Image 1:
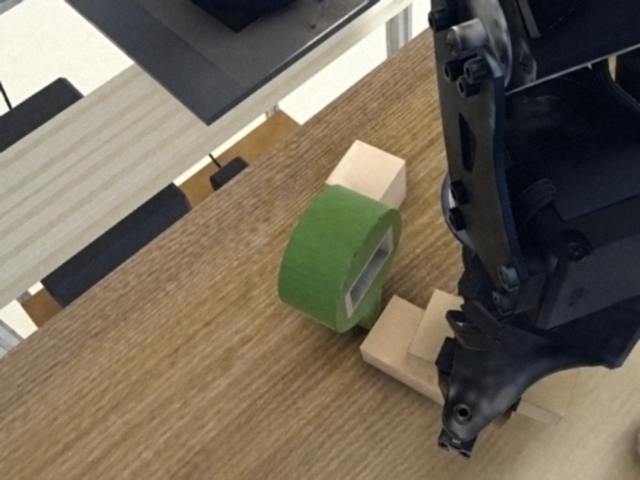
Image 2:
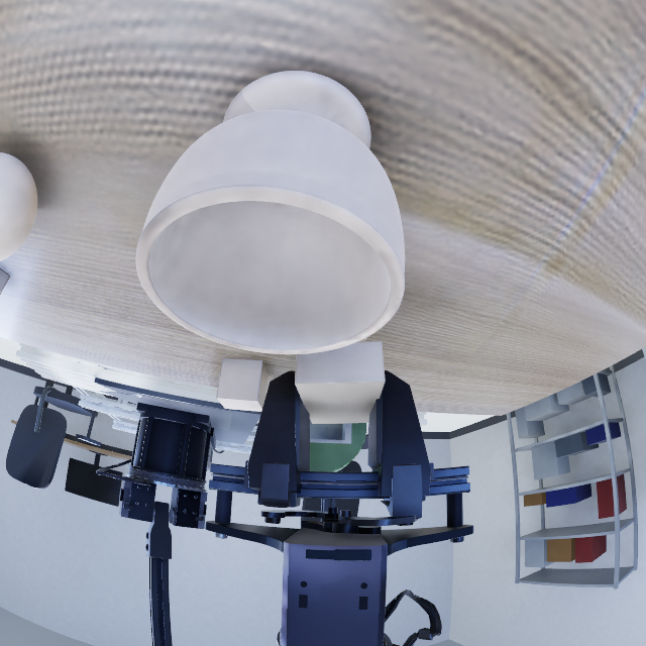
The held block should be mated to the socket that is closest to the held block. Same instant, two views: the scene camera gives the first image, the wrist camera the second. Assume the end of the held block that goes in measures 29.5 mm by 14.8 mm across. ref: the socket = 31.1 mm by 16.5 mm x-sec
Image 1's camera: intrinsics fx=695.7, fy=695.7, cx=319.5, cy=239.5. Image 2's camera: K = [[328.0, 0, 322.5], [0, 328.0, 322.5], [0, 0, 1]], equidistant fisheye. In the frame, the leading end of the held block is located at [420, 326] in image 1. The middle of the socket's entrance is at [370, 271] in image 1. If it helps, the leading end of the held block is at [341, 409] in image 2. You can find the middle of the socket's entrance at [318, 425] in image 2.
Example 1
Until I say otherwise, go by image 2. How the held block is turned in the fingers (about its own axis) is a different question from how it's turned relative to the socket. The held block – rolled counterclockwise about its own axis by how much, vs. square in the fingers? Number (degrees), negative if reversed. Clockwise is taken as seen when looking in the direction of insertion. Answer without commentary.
1
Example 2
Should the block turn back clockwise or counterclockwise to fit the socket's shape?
clockwise
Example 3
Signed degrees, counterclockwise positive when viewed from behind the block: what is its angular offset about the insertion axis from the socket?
+2
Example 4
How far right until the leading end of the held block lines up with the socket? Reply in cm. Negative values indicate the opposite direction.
-1.12
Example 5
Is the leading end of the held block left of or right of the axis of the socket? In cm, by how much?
1.12 cm right
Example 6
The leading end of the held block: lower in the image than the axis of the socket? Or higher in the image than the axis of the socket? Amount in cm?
0.22 cm higher
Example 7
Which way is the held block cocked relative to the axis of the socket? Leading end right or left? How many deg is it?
5° right
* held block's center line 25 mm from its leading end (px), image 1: [481, 350]
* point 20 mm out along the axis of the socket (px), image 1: [413, 292]
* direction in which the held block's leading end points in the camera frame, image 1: [-0.89, -0.33, 0.32]
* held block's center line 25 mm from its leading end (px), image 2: [340, 394]
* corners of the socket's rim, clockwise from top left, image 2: [292, 410], [345, 412], [345, 440], [290, 437]
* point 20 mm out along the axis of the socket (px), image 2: [318, 417]
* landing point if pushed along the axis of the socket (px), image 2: [337, 421]
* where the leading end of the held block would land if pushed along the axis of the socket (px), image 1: [357, 295]
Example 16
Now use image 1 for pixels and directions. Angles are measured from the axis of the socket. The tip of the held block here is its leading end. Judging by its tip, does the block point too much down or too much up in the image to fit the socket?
down
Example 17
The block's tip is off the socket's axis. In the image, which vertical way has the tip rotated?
Down
